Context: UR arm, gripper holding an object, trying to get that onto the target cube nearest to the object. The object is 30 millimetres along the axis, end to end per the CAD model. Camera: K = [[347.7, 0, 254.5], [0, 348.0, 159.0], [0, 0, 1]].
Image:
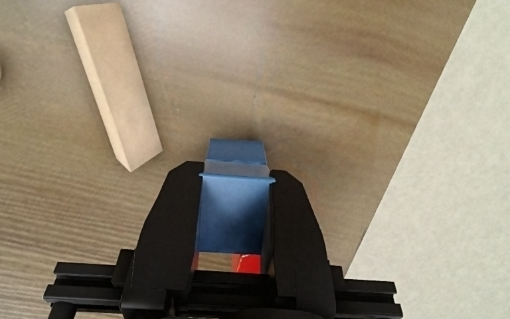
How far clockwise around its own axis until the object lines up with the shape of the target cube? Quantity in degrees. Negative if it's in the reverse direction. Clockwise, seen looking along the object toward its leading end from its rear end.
-1.5

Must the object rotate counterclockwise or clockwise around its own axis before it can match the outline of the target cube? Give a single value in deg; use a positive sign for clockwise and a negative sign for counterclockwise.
-1.5

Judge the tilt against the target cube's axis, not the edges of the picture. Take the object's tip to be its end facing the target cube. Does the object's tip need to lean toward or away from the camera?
It needs to lean toward the camera.

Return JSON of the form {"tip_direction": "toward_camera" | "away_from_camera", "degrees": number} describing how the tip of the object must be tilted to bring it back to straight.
{"tip_direction": "toward_camera", "degrees": 15.1}

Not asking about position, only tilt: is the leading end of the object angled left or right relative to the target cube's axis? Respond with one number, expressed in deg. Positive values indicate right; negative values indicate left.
-0.6

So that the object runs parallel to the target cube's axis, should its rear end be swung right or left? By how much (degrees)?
0.6° left

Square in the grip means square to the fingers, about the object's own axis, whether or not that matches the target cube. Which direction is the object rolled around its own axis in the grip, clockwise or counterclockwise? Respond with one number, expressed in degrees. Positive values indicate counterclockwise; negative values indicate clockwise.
0.2

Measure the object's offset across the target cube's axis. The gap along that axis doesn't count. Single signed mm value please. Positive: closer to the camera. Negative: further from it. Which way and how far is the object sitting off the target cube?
6.8

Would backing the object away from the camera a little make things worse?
No

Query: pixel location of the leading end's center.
(233, 194)

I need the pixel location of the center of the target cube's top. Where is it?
(234, 188)

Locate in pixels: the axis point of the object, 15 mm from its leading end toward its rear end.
(233, 204)

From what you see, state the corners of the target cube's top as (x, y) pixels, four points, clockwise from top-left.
(205, 158), (267, 161), (261, 215), (204, 213)

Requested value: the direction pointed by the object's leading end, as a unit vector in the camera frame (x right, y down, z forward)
[-0.07, -0.15, 0.99]

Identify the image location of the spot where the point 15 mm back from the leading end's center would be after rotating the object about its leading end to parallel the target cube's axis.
(233, 213)

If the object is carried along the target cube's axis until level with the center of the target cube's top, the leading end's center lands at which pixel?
(234, 175)
